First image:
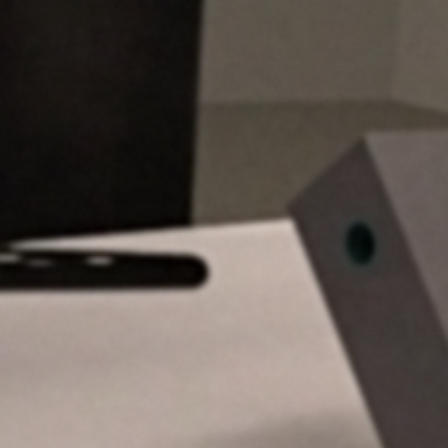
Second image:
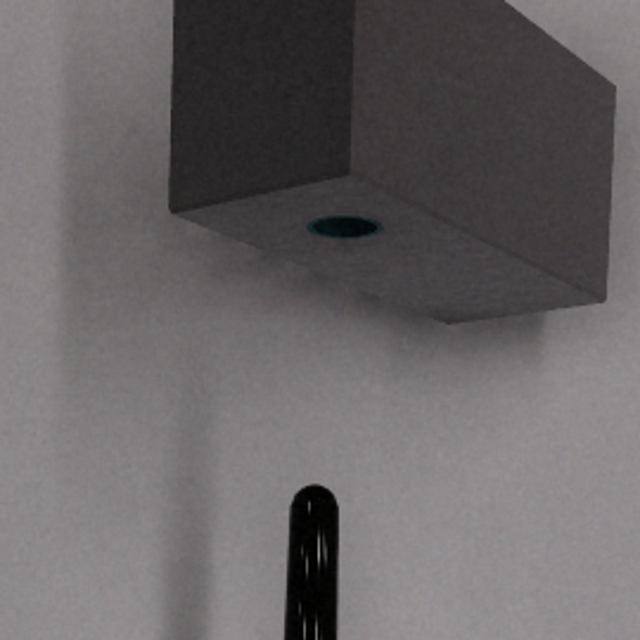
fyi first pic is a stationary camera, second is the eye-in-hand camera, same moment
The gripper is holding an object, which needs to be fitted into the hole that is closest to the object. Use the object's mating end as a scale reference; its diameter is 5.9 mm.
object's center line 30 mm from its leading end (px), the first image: x=22, y=269
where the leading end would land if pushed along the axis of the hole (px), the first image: x=349, y=256
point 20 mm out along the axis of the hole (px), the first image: x=258, y=254
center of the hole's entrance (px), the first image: x=360, y=244
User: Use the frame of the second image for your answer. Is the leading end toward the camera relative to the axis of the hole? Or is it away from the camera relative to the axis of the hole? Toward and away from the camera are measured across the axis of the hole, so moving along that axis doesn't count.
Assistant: away
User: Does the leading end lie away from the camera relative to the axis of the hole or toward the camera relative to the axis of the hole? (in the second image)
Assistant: away
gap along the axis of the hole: 27.8 mm
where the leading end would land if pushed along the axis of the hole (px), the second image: x=323, y=233
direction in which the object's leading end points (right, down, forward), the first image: [0.67, -0.02, 0.75]
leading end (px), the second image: x=314, y=485
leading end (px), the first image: x=206, y=272
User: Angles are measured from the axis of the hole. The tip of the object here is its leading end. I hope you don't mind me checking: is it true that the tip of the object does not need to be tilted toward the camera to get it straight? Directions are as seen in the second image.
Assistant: No
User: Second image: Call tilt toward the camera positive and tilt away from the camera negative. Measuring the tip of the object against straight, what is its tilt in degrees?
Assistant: -6°
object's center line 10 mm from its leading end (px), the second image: x=312, y=573
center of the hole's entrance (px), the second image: x=344, y=227
